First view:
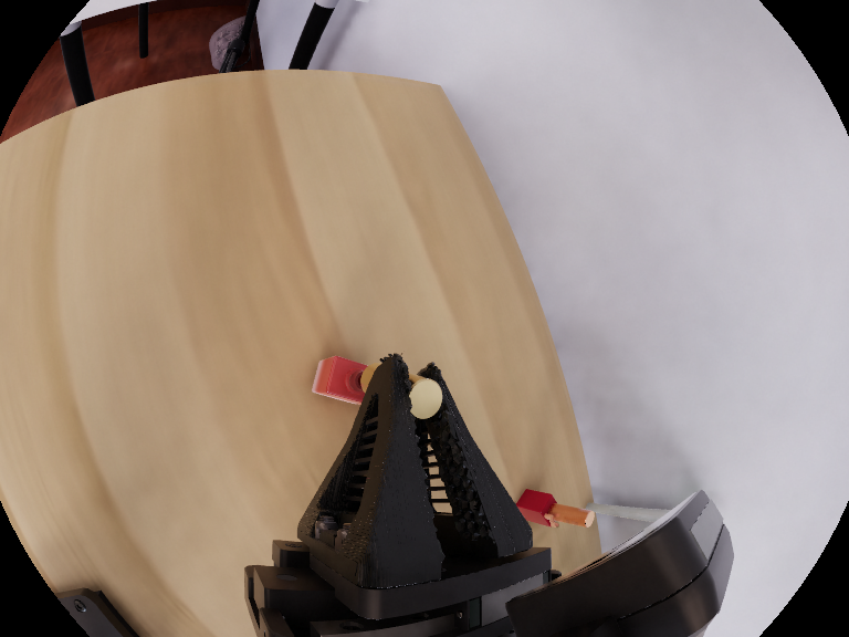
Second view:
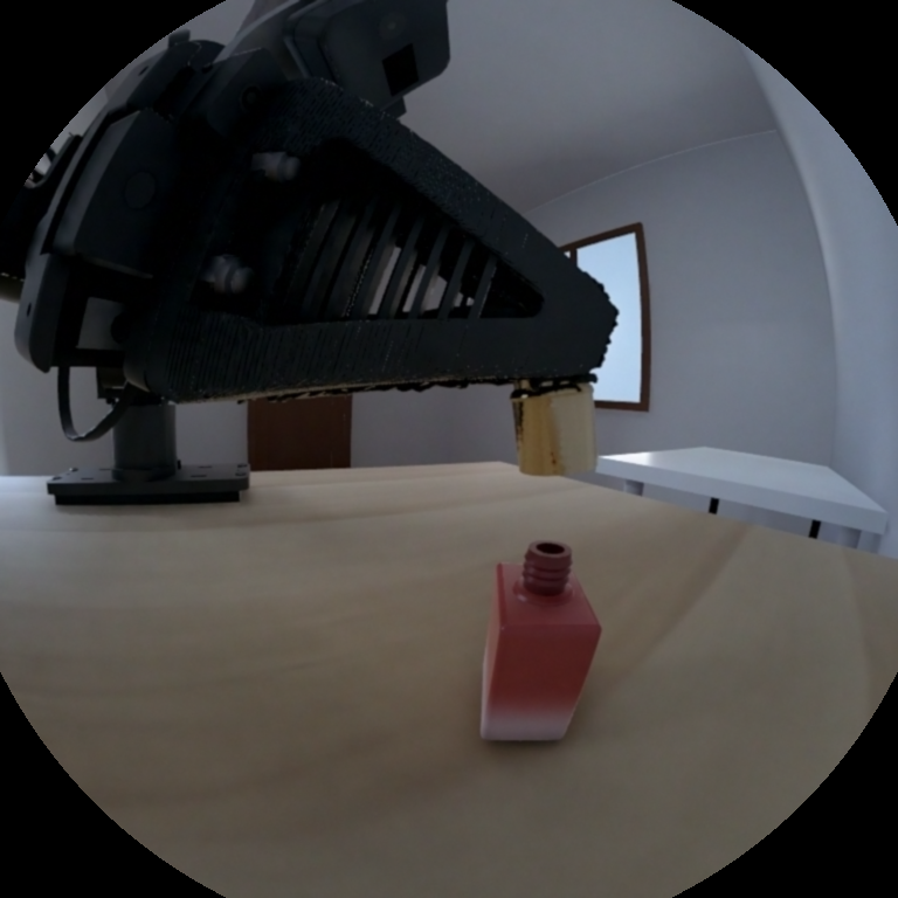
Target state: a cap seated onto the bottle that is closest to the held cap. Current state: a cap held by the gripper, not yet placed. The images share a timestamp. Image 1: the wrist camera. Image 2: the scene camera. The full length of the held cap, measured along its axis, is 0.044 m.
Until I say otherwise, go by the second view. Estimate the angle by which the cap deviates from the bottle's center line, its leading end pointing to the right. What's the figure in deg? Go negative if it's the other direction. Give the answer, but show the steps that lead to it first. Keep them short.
Leading end at [558, 466]
10 mm back along its center line: [554, 419]
If it were straight, that would be at [562, 418]
The difference has a component of 8.2 px to the left
At about 4.72 px/mm, that's 8.2 / 4.72 = 1.7 mm
Its back end leans asin(1.7 / 10) = 10° that way, so its leading end points to the right
So: 10

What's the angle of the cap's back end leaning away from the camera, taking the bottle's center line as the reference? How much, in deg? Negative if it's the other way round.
-4
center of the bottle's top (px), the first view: [363, 381]
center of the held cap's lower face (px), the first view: [377, 380]
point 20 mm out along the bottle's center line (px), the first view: [379, 379]
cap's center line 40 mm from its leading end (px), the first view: [420, 397]
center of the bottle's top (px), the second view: [550, 548]
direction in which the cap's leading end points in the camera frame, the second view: [0.14, 0.98, 0.14]
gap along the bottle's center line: 18.7 mm
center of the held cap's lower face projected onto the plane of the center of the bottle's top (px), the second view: [548, 547]
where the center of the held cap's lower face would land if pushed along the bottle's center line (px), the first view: [363, 381]
